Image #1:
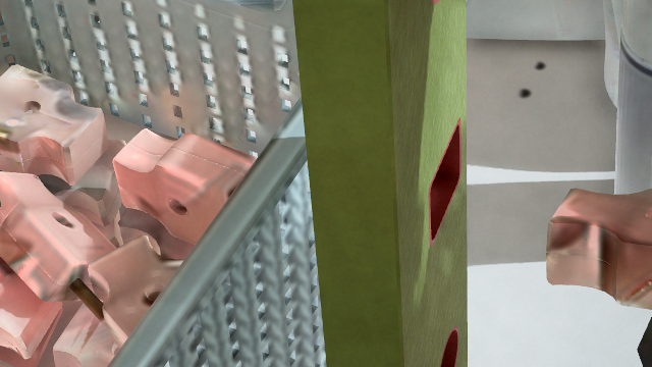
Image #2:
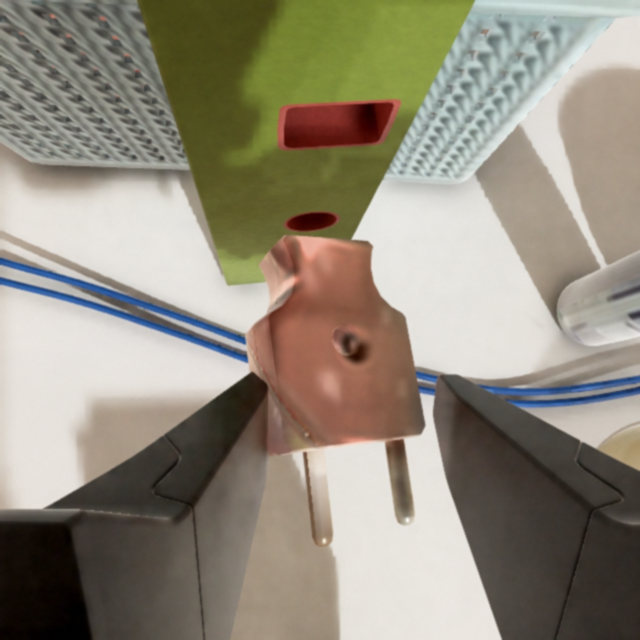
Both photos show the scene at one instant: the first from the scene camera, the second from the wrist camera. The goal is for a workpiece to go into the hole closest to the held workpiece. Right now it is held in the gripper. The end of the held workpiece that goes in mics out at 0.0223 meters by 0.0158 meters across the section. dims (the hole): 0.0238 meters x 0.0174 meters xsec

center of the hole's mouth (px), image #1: [445, 182]
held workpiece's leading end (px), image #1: [557, 235]
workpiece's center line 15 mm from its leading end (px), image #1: [625, 241]
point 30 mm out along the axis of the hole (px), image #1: [576, 206]
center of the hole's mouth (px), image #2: [336, 126]
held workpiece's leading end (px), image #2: [314, 249]
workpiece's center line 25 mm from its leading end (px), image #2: [330, 360]
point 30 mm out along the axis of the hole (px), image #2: [353, 254]
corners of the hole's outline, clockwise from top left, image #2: [285, 107], [396, 101], [378, 142], [282, 148]
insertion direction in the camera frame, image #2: [-0.12, -0.98, 0.15]
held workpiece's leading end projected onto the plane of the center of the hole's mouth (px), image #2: [299, 132]
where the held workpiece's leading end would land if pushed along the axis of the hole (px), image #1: [435, 211]
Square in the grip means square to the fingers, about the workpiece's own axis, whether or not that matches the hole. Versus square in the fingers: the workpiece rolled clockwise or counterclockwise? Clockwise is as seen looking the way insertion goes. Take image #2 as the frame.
clockwise
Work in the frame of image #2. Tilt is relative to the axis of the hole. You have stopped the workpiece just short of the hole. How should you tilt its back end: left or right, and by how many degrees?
Left, 2°
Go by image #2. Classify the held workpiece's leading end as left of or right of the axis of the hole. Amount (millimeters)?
8 mm left
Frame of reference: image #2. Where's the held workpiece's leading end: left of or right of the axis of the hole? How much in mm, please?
8 mm left
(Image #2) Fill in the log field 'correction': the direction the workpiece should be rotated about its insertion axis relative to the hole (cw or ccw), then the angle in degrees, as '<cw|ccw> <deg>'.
ccw 20
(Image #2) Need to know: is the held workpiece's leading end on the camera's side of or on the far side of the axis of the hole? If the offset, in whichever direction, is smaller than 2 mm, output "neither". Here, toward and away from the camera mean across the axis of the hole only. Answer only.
neither
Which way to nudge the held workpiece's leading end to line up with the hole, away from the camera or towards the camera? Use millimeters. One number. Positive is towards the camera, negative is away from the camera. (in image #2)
0
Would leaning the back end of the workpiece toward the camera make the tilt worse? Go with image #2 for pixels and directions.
Yes
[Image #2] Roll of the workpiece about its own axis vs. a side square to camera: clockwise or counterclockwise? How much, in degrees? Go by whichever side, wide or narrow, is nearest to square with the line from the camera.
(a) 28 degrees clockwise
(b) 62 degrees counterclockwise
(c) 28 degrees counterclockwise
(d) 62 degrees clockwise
a
